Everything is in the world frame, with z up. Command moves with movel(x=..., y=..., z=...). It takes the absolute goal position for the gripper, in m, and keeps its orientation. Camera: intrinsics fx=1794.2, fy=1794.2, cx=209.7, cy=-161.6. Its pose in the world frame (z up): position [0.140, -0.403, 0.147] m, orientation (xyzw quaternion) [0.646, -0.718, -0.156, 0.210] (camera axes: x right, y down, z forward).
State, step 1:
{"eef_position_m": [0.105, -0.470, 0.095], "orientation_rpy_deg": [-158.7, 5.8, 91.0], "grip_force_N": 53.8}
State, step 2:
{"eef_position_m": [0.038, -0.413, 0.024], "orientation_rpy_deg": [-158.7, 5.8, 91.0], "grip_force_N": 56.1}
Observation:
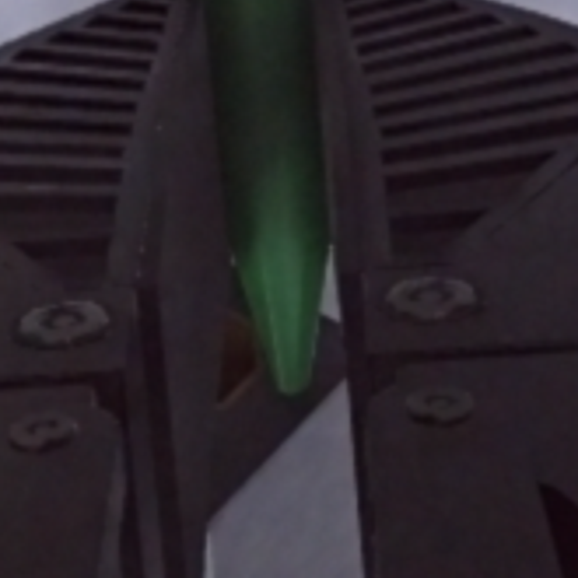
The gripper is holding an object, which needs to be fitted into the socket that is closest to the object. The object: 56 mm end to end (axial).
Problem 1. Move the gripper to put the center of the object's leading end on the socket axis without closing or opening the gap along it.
movel(x=0.038, y=-0.404, z=0.018)
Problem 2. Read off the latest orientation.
[-158.7, 5.8, 91.0]
